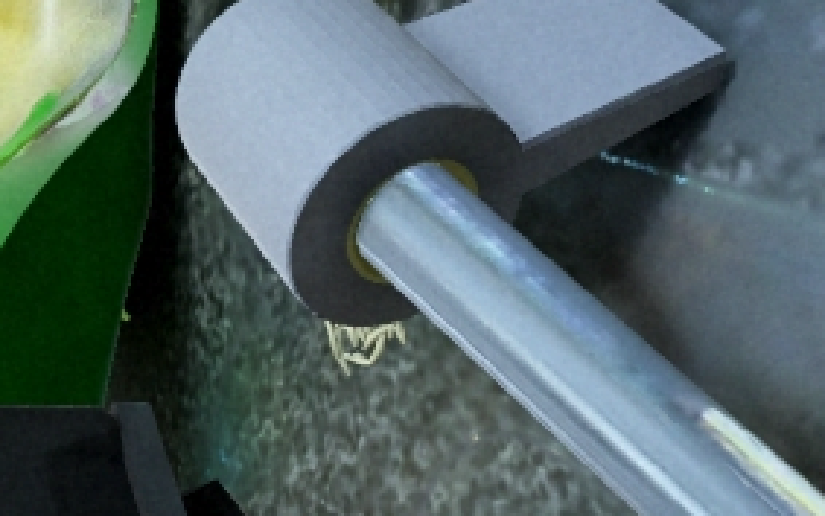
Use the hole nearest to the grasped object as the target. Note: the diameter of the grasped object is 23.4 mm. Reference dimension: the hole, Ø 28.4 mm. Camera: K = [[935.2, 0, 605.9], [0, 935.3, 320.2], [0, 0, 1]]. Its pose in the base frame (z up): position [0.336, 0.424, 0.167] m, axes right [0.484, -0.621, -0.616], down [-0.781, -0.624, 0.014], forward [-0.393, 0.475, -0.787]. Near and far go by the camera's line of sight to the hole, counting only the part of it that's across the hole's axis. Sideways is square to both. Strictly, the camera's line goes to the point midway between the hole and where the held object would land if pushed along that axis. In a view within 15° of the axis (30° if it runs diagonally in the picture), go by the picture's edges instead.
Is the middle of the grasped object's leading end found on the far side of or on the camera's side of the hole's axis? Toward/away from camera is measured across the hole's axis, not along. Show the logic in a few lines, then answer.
Leading end at (403, 211), hole at (415, 223)
Gap along the axis ≈ 3.2 mm
Pushed straight in, it lands at (395, 202)
Its miss has a component of 29.2 px towards the camera
Scale that way ≈ 3.34 px/mm
Offset = 29.2 / 3.34 = 8.7 mm
So: camera's side
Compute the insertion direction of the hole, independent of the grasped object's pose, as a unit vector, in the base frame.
[0.00, 1.00, 0.00]
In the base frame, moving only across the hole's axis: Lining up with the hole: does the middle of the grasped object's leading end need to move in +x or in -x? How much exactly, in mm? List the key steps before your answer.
Move right ≈ 0.2 mm, along [0.85, 0.00, -0.53]
Move away from the camera ≈ 8.7 mm, along [-0.53, 0.00, -0.85]
x: 0.2 × 0.85 + 8.7 × -0.53 = -4.4 mm
So: 4.4 mm -x
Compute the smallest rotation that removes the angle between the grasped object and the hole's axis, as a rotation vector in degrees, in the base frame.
[-11, 0, 1]
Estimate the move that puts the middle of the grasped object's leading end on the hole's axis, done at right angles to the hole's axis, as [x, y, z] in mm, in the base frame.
[-4.4, 0.0, -7.5]
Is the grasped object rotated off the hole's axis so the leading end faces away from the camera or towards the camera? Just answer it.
towards
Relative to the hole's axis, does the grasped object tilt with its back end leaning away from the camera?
yes
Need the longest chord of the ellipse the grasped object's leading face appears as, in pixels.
119
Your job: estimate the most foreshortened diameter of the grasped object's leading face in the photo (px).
63
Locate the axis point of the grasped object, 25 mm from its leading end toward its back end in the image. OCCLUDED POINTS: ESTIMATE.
(490, 289)
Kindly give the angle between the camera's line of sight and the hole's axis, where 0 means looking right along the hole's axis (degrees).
50
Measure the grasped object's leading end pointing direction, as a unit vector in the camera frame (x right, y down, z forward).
[-0.72, -0.62, 0.30]
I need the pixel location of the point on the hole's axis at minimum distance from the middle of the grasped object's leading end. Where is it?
(423, 232)
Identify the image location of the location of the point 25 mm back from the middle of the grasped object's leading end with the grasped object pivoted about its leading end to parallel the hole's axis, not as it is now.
(473, 288)
